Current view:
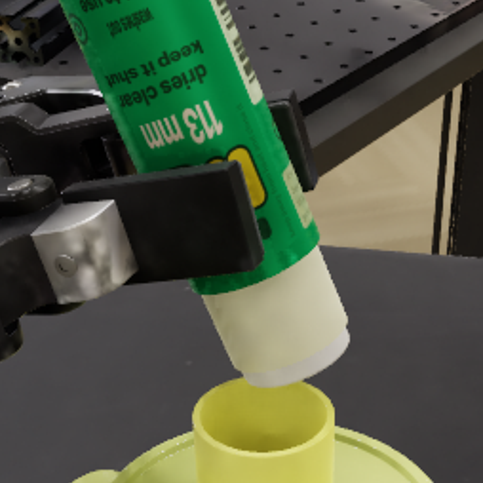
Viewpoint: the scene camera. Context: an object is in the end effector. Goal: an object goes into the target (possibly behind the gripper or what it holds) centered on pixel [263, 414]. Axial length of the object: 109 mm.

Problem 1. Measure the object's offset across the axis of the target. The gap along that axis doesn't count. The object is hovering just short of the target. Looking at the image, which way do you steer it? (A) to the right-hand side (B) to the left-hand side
B

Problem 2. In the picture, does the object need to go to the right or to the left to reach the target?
It needs to go to the left.

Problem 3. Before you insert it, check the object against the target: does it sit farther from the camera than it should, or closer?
Farther

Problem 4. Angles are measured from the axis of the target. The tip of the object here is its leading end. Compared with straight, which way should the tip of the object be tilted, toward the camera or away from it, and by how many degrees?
Away from the camera, 9°

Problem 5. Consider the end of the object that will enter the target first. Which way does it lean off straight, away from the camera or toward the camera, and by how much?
Toward the camera, 9°

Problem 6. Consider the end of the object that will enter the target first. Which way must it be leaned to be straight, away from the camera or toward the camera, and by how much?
Away from the camera, 9°

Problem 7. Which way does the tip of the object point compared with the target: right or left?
Right

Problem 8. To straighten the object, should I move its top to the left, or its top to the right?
Top to the right

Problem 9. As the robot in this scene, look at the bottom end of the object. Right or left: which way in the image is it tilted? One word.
right
